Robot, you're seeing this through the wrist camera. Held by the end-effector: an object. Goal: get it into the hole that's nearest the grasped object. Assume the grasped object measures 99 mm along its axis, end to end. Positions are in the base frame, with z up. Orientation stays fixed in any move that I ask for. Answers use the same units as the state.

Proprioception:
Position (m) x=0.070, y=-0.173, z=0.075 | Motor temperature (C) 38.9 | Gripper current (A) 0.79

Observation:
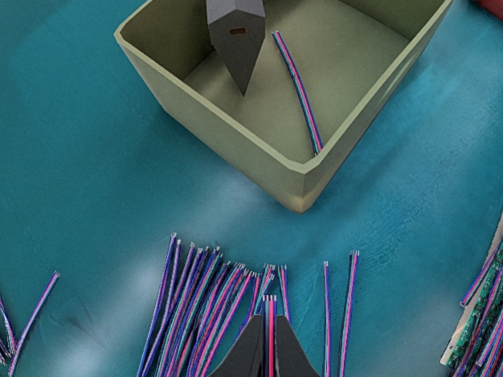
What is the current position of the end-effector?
x=0.070, y=-0.173, z=0.075
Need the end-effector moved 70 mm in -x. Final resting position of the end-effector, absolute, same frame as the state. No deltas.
x=0.000, y=-0.173, z=0.075
